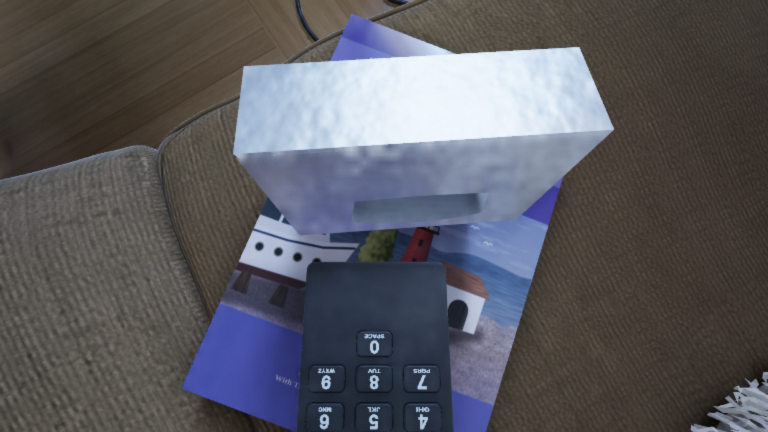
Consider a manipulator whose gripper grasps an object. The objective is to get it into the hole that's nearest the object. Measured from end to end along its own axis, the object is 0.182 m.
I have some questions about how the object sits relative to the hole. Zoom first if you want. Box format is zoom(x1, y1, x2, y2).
zoom(180, 72, 540, 432)
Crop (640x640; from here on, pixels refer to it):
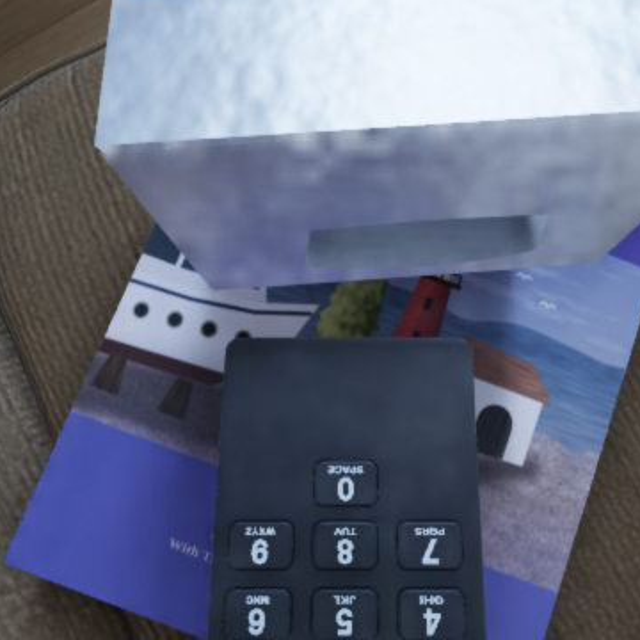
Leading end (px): (350, 340)
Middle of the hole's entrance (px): (424, 245)
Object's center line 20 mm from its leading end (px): (349, 449)
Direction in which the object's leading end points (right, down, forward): [0.00, -0.96, 0.27]
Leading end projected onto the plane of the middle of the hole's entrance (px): (344, 256)
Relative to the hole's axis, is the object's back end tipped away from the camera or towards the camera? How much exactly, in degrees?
6° away
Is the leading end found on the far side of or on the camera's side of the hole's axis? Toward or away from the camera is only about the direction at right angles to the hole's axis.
Far side
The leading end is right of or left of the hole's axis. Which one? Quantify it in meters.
0.016 m left
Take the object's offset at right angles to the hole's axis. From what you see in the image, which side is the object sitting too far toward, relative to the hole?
The left
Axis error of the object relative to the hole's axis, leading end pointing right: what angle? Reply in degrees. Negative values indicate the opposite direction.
+5
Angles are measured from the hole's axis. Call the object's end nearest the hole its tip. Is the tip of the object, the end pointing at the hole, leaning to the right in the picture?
Yes
